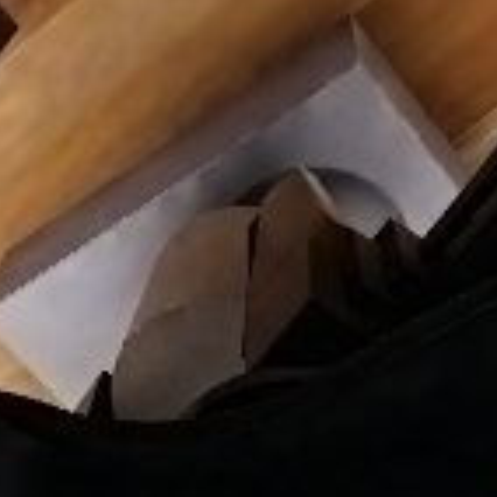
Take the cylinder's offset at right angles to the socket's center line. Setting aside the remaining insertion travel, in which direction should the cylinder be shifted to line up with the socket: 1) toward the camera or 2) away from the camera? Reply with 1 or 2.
1
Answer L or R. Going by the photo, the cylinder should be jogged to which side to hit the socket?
R
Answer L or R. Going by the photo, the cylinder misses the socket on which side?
L
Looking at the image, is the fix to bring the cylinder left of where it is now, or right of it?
The fix is to bring it right.
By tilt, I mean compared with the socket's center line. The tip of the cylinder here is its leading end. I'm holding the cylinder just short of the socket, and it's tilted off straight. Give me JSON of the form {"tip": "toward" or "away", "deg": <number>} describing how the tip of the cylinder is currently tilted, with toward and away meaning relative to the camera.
{"tip": "away", "deg": 7}
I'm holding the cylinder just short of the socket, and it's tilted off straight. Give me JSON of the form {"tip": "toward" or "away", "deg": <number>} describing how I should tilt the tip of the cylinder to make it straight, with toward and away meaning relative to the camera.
{"tip": "toward", "deg": 7}
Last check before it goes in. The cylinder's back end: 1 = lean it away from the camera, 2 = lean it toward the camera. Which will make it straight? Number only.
1
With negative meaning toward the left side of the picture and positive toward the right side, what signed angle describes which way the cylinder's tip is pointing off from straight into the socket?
+3°
